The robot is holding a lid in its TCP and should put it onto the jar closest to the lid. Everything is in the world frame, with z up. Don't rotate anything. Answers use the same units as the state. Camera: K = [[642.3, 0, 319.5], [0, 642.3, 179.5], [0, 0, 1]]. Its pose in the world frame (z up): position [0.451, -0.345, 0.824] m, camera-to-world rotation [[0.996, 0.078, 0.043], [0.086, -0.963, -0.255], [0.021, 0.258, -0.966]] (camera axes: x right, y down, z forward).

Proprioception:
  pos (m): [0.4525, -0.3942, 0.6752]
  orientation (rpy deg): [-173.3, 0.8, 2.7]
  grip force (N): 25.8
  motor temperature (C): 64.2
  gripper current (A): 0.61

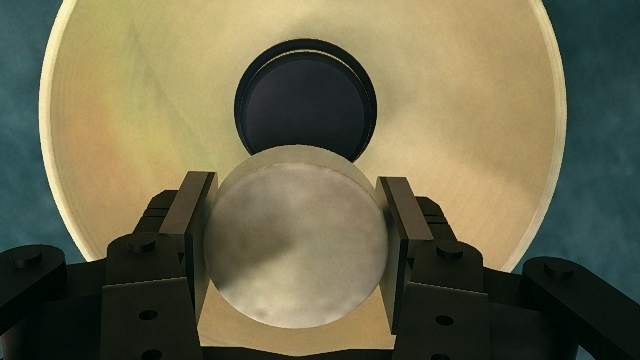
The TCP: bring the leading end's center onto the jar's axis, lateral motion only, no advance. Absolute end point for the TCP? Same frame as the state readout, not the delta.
[0.4529, -0.3732, 0.6752]

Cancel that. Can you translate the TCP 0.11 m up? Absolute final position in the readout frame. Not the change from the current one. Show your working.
Now at [0.4525, -0.3942, 0.6752]
Move by [0.0000, 0.0000, 0.1100]
x: 0.4525 + 0.0000 = 0.4525
y: -0.3942 + 0.0000 = -0.3942
z: 0.6752 + 0.1100 = 0.7852
Final answer: [0.4525, -0.3942, 0.7852]
